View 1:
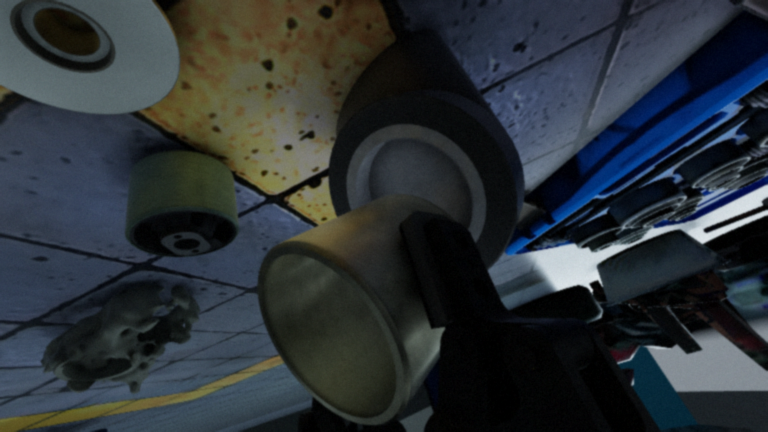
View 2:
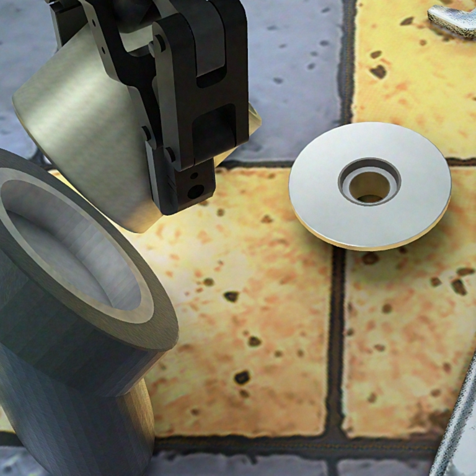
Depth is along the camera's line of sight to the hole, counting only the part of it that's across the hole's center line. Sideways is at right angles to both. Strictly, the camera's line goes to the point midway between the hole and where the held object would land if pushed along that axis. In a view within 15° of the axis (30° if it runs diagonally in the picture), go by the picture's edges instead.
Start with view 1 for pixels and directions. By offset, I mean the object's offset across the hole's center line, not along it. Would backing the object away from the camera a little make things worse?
Yes

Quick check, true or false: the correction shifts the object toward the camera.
True

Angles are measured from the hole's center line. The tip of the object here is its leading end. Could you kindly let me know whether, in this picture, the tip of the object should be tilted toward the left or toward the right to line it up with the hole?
The tip should be tilted toward the left.

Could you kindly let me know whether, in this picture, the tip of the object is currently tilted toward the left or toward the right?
The tip is tilted toward the right.

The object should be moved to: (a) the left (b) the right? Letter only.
a
